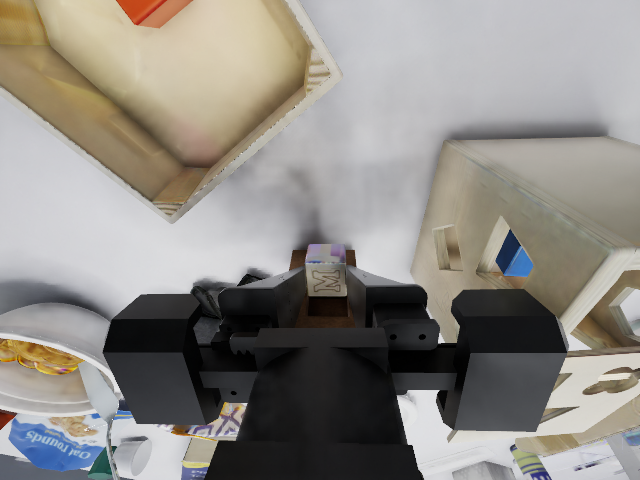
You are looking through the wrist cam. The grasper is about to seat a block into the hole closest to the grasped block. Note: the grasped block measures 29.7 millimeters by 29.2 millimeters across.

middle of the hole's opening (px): [327, 299]
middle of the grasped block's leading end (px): [327, 285]
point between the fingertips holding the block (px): [328, 270]
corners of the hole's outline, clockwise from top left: [308, 284], [347, 284], [349, 316], [304, 316]
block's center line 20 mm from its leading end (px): [326, 264]
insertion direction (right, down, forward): [0.02, 0.81, 0.58]
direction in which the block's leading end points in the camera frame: [0.05, 0.89, 0.46]
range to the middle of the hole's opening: 21.4 cm
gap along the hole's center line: 5.5 mm
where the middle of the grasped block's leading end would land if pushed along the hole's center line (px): [327, 289]
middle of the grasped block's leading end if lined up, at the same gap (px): [327, 294]
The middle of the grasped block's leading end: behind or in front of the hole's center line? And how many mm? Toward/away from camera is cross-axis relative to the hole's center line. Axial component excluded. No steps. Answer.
10.2 mm behind
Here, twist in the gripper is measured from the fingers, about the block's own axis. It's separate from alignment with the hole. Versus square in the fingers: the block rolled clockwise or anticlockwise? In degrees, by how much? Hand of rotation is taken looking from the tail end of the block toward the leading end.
1° clockwise
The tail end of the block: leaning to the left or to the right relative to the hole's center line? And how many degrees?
2° left
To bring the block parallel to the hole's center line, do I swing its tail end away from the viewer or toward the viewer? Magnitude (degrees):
8° toward
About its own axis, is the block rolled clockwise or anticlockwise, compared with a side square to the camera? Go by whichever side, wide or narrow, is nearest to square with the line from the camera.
clockwise
